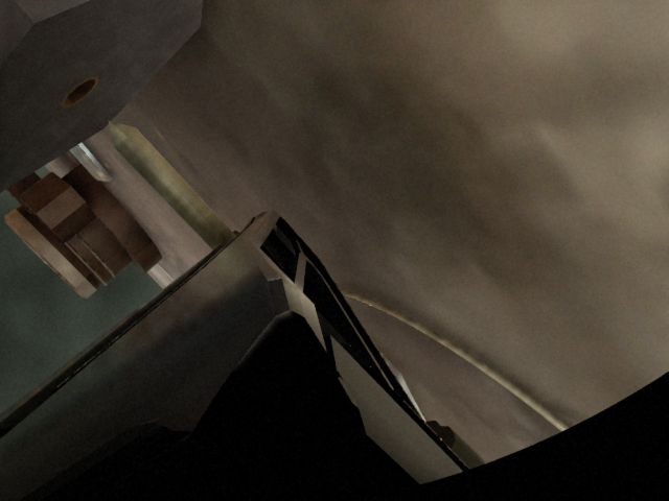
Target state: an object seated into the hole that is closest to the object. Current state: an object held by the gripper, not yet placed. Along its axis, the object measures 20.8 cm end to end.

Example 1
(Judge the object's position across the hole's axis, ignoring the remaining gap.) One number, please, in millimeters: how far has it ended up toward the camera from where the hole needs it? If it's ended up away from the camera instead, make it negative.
-6 mm
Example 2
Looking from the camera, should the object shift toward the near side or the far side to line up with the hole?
Near side
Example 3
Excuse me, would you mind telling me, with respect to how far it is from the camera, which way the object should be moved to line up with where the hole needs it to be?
Nearer the camera
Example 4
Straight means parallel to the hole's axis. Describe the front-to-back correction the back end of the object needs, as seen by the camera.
Leaning toward the camera
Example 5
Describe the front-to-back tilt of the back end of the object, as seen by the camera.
Leaning away from the camera
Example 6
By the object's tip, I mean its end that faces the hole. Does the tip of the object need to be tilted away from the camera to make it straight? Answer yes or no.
yes
